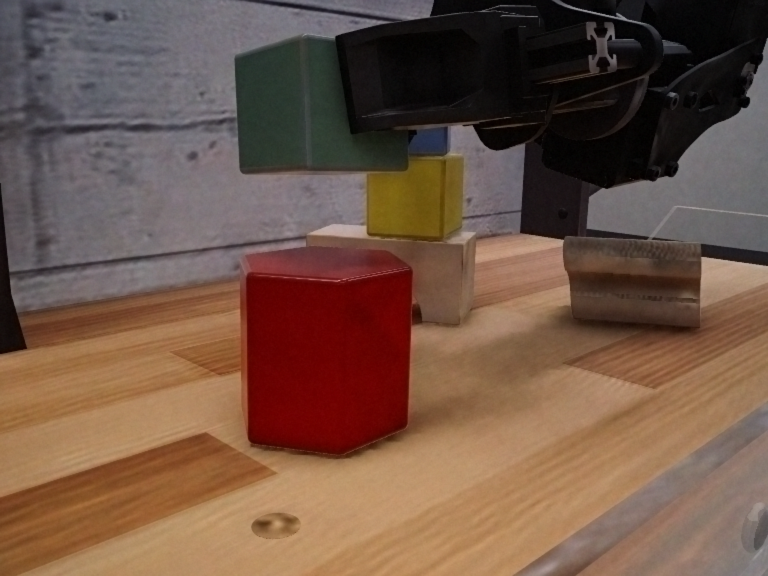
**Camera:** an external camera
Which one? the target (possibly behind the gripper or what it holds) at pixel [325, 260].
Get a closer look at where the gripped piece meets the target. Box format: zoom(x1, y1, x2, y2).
zoom(150, 0, 540, 390)
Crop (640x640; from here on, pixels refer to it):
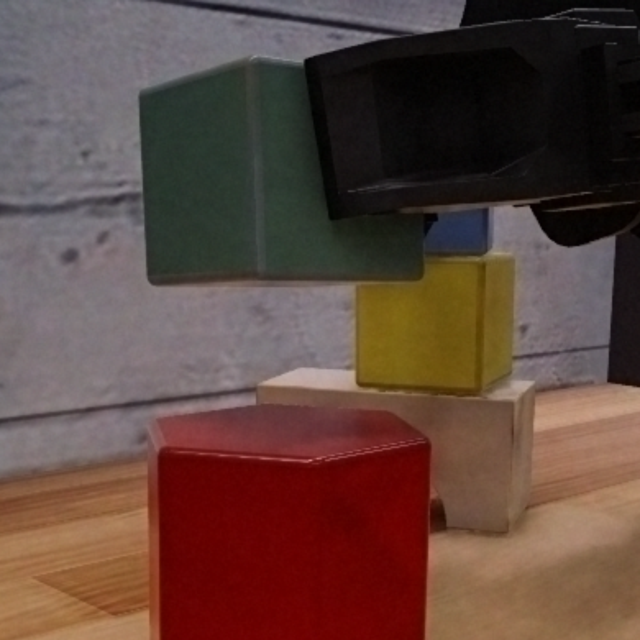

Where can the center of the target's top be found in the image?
(287, 427)

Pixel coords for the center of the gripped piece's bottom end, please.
(284, 284)

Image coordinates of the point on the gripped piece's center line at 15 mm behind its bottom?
(281, 177)

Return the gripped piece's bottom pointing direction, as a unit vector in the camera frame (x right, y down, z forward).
[0.01, 0.99, 0.13]

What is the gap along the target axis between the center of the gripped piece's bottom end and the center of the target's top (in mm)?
19.8

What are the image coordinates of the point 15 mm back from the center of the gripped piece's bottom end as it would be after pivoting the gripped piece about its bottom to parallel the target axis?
(284, 177)

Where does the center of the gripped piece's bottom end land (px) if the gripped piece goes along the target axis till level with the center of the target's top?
(284, 419)

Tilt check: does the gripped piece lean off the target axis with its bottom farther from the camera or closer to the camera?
Closer

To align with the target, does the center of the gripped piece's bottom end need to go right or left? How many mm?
0.4 mm right

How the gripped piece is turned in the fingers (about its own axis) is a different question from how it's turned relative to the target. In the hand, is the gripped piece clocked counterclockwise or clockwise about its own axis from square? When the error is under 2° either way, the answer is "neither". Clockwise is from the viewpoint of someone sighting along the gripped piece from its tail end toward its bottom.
neither

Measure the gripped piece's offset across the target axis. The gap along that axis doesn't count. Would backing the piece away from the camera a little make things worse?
Yes

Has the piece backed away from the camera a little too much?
Yes

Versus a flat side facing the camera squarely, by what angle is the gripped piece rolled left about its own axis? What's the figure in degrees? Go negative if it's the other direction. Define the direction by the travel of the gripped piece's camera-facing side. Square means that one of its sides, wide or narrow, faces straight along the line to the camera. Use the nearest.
-35
